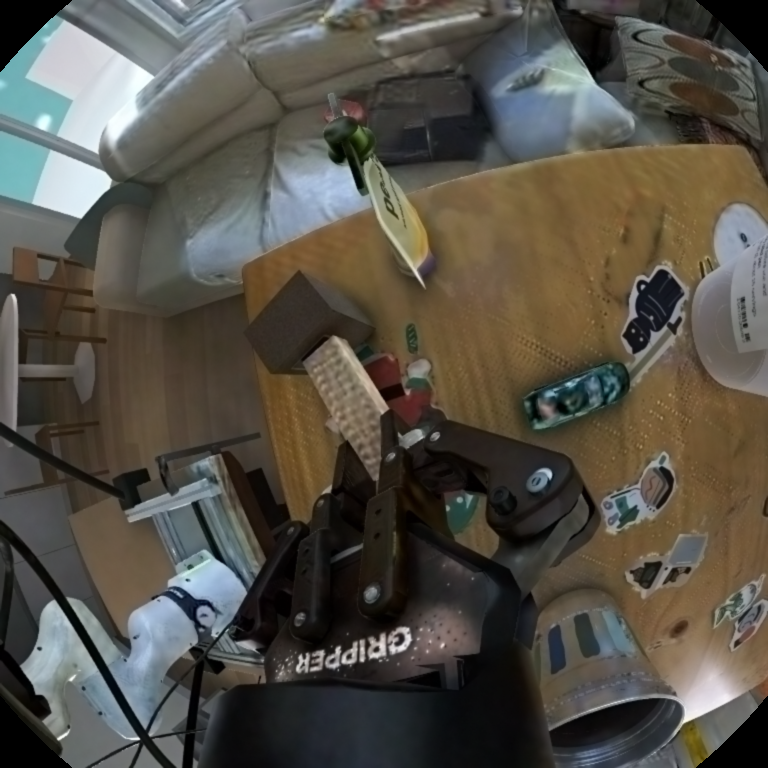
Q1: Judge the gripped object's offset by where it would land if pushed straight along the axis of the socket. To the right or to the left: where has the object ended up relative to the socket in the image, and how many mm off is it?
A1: To the right, 5.1 mm
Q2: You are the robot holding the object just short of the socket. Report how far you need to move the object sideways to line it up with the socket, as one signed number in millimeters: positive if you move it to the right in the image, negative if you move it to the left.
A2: -5.1 mm
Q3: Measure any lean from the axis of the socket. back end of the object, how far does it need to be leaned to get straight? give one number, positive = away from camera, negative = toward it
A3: +5°
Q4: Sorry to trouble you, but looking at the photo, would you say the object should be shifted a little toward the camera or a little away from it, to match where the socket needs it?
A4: away
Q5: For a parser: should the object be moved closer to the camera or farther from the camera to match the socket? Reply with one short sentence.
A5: It should be moved farther from the camera.
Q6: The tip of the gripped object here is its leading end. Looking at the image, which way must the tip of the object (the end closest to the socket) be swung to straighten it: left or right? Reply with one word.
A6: left
